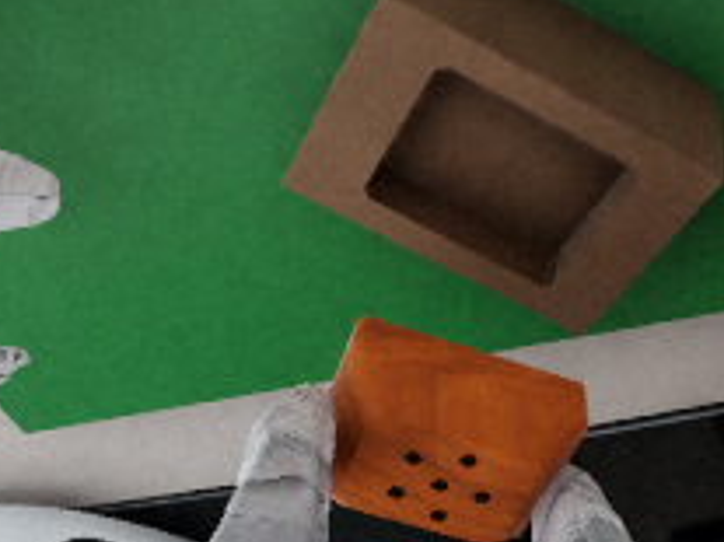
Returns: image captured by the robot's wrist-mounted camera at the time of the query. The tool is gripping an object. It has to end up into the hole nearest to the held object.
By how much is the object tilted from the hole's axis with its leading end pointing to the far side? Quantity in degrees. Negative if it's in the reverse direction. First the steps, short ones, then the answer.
If it were straight, the object would be seen about 50° from end-on
It's seen about 43° from end-on
Its tail end leans 50 - 43 = 7° to the near side, so its leading end points to the far side
Answer: +7
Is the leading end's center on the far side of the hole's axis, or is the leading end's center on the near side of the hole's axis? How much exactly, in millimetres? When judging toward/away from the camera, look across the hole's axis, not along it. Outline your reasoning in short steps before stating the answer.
Leading end at [444, 412], hole at [498, 184]
Gap along the axis ≈ 37.5 mm
Pushed straight in, it lands at [476, 281]
Its miss has a component of 98.7 px to the far side
Scale that way ≈ 3.73 px/mm
Offset = 98.7 / 3.73 = 26.5 mm
Answer: Far side, 26.5 mm
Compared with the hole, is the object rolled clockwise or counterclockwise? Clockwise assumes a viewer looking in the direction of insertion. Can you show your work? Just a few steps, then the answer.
Across its leading end, its midline runs from [335, 379] to [548, 442]
Matched to the hole, that would run from [340, 369] to [542, 451]
So it's rolled about 7° counterclockwise
Answer: Counterclockwise
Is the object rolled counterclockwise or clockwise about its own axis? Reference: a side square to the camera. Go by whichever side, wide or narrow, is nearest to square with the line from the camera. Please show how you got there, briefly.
Across its leading end, its midline runs from [335, 379] to [548, 442]
Square to the camera, that would run from [331, 404] to [557, 419]
So it's rolled about 17° clockwise
Answer: Clockwise
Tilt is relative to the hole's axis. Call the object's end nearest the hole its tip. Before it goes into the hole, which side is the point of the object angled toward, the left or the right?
It's angled toward the left.
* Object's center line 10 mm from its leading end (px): [441, 449]
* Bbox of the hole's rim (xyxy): [360, 62, 645, 291]
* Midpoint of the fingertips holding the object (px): [433, 454]
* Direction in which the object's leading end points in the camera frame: [0.00, -0.63, 0.78]
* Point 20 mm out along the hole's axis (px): [481, 249]
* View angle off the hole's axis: 37 degrees
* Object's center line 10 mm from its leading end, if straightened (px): [434, 452]
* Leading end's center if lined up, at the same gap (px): [465, 314]
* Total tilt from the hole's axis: 10 degrees
